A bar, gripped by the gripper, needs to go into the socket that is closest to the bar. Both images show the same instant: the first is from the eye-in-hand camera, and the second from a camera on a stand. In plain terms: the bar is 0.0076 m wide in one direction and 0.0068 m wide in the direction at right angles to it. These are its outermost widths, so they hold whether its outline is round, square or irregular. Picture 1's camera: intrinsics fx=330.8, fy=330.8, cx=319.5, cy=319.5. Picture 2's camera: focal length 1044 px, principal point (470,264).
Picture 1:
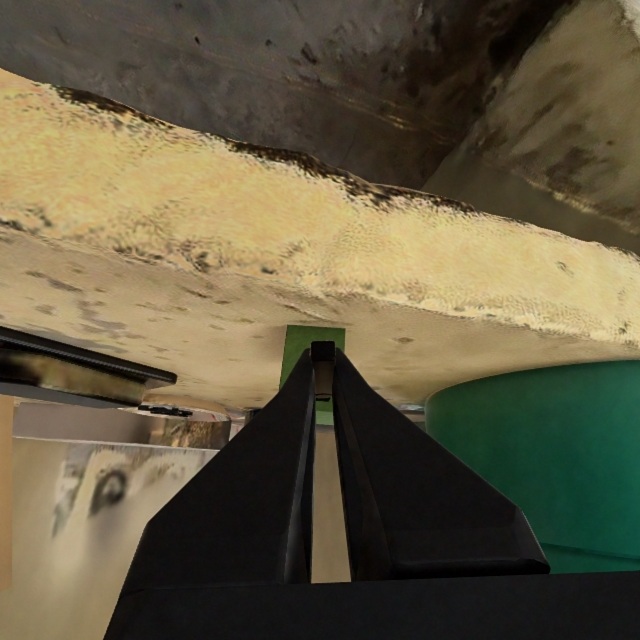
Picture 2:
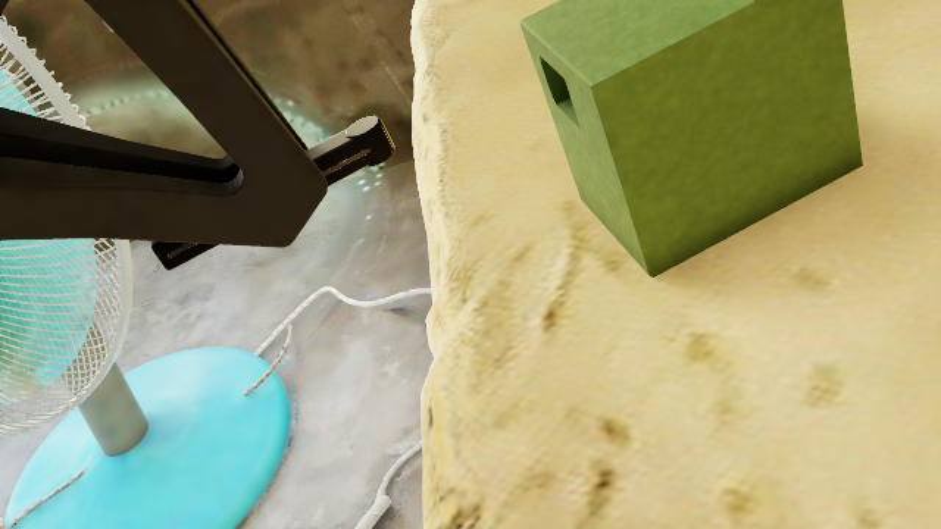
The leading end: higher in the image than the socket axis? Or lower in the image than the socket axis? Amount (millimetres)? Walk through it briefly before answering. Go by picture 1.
Leading end at (324,390), socket at (319,389)
Gap along the axis ≈ 32.0 mm
Pushed straight in, it lands at (324,404)
Its miss has a component of 15.4 px toward the bottom of the picture
Scale that way ≈ 2.04 px/mm
Offset = 15.4 / 2.04 = 7.5 mm
So: lower, 7.5 mm

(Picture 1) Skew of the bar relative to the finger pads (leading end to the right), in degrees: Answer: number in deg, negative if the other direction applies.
1
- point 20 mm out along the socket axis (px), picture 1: (318,379)
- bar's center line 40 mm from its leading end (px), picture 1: (323,357)
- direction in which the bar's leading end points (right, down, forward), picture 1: [0.02, 0.43, 0.90]
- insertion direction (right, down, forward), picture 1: [0.01, 0.42, 0.91]
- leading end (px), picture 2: (387,131)
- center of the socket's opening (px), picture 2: (559,91)
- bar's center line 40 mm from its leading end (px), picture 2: (190,235)
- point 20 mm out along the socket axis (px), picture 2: (464,140)
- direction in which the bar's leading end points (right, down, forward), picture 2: [0.88, -0.48, 0.07]
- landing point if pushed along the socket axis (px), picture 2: (541,52)
